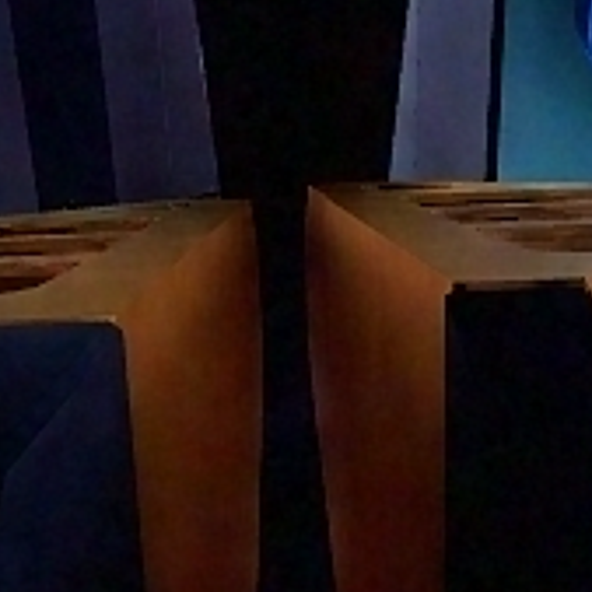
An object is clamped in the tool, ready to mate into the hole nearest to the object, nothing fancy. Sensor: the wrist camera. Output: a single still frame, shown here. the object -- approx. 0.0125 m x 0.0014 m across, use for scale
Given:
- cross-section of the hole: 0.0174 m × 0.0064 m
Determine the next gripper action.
Swing the object's tail end 5 deg away from the viewer, pivoting on its leading end. Roll it 14 deg clockwise, as seen from its tail end. Move the object 4.9 mm toward the viewer. Then slide it straight in.
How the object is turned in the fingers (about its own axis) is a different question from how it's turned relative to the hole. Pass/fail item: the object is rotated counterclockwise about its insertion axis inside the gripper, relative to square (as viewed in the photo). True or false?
True
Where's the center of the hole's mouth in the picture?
(313, 505)
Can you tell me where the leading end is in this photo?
(308, 429)
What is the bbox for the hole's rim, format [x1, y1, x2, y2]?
[238, 475, 391, 536]
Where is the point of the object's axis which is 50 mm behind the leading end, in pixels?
(306, 254)
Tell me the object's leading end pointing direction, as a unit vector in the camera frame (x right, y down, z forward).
[0.03, 0.56, 0.83]
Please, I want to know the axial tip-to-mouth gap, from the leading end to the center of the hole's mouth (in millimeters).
11.1 mm
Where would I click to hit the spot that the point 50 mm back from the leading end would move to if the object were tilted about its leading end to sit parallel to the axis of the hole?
(302, 206)
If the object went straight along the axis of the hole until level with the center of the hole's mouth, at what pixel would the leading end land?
(309, 463)
